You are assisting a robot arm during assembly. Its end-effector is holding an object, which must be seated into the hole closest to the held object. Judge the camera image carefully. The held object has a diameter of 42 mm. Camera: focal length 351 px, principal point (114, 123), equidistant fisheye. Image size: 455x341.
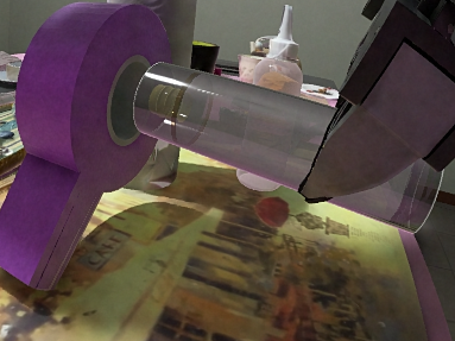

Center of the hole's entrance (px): (132, 101)
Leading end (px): (155, 98)
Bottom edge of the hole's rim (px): (124, 140)
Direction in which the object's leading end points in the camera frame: [-0.75, -0.28, 0.59]
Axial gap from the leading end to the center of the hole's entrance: 6.3 mm
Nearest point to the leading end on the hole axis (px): (143, 103)
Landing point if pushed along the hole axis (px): (146, 96)
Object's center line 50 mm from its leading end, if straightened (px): (241, 117)
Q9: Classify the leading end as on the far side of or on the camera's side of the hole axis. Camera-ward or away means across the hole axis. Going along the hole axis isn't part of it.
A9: Far side
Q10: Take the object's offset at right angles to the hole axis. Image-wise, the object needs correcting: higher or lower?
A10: Lower
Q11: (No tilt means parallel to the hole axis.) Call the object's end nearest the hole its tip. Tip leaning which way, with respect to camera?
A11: Away from the camera.
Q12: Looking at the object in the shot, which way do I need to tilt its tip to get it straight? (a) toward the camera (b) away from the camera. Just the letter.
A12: a
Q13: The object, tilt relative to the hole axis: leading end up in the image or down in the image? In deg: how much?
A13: Up, 4 degrees
